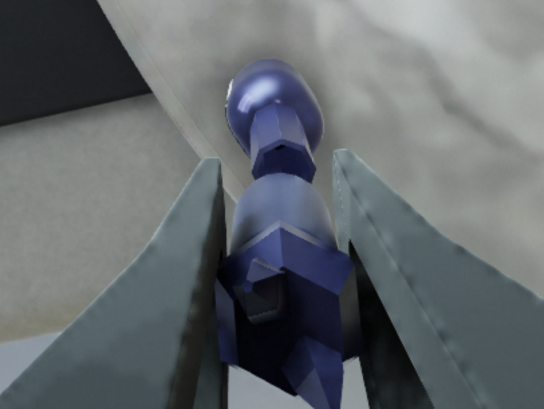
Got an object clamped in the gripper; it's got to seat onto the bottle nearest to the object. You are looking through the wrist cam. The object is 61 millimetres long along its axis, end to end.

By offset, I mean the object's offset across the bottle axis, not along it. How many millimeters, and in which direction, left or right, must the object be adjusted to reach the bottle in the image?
2.0 mm, right
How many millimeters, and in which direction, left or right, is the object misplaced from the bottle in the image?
2.0 mm, left
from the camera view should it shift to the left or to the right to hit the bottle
to the right
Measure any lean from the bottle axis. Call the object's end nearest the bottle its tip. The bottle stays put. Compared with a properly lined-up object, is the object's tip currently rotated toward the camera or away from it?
The tip is rotated 9° away from the camera.
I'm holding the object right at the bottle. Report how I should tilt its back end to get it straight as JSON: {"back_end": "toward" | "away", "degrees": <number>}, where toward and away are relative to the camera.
{"back_end": "away", "degrees": 9}
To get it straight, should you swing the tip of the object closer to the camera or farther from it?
closer
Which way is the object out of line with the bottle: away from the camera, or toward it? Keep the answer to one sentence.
It is out of line away from the camera.
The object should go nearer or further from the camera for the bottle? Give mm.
Nearer, 3.7 mm.
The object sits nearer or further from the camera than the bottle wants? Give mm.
Further, 3.7 mm.
